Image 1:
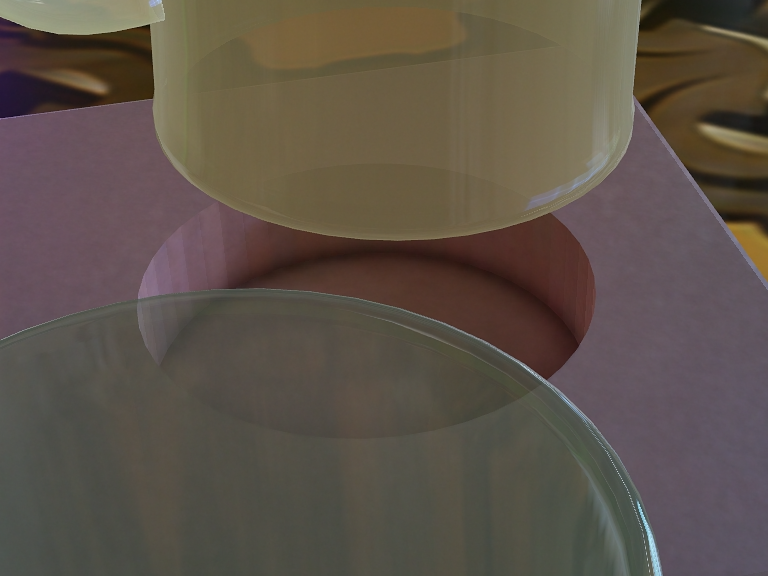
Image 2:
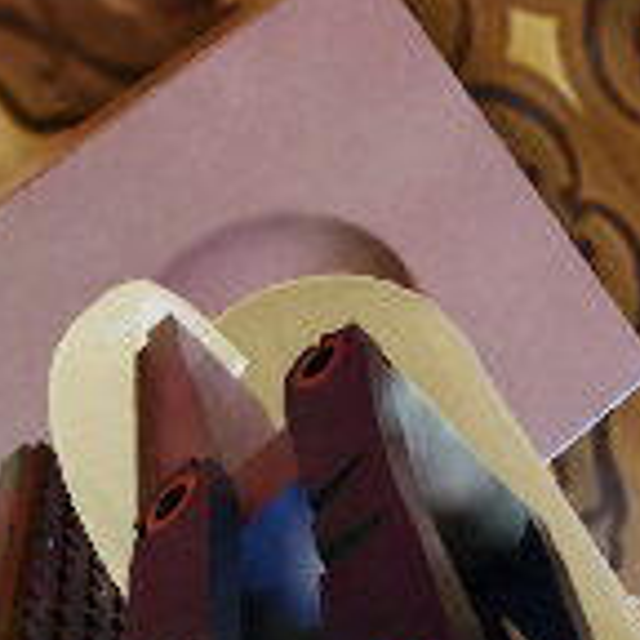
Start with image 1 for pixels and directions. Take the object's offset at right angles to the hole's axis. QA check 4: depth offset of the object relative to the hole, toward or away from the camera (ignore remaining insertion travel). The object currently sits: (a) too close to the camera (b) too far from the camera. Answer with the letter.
b

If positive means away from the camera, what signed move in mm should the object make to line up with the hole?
-3.3 mm

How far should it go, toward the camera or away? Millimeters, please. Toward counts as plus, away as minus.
+3.3 mm

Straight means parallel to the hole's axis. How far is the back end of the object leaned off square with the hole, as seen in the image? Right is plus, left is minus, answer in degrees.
2°

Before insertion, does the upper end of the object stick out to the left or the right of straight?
right

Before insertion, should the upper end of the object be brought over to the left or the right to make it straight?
left

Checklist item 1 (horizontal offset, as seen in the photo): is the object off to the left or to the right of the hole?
Right

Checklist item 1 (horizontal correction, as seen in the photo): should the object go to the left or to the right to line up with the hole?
Left

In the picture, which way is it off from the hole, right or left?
right
